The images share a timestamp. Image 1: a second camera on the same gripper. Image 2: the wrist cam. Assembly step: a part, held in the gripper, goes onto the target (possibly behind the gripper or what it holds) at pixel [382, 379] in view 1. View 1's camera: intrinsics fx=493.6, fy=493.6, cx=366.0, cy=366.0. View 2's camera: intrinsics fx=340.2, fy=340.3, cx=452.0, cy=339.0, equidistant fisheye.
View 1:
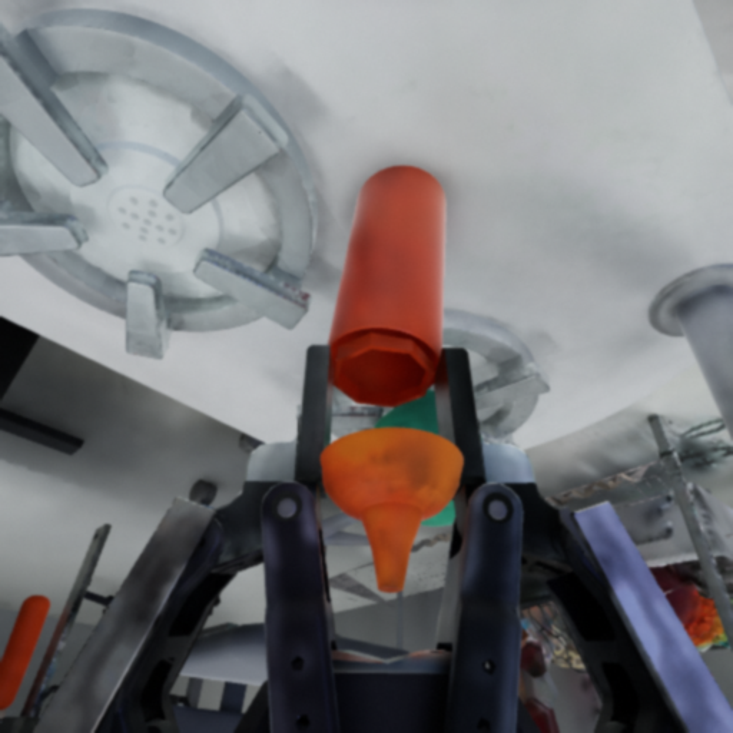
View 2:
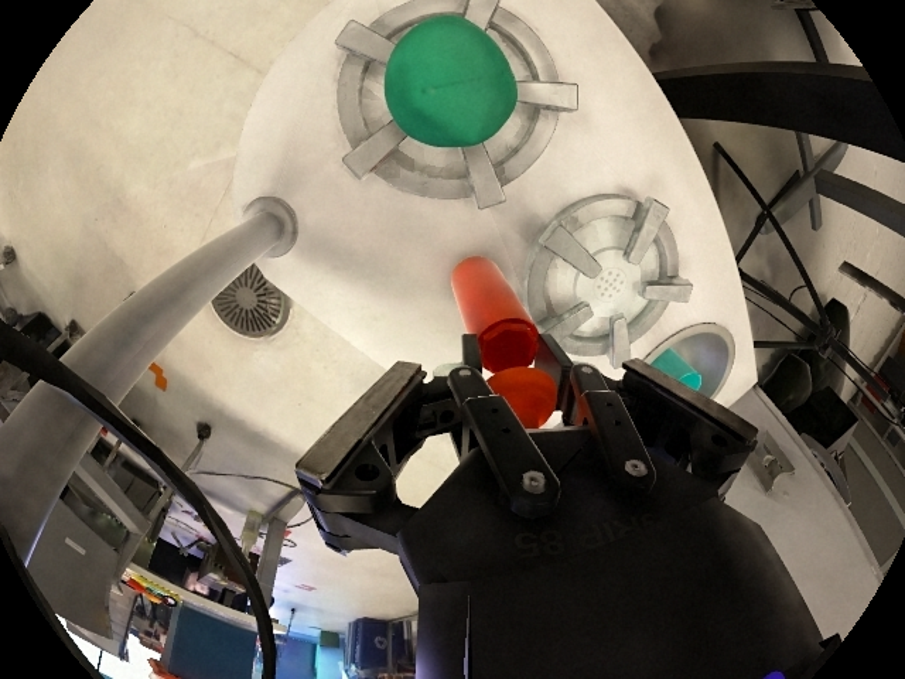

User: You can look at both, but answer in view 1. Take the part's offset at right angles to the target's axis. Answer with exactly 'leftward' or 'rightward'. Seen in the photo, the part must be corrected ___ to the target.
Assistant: leftward

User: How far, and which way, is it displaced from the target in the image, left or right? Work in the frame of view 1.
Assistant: 2.5 mm right

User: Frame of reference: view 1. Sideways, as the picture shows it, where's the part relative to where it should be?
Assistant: Too far right

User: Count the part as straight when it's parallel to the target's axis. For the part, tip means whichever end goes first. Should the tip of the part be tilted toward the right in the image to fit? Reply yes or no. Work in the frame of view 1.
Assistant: yes

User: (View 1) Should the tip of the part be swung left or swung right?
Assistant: It should be swung right.

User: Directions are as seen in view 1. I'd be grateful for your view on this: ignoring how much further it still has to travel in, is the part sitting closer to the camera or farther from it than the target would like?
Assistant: closer
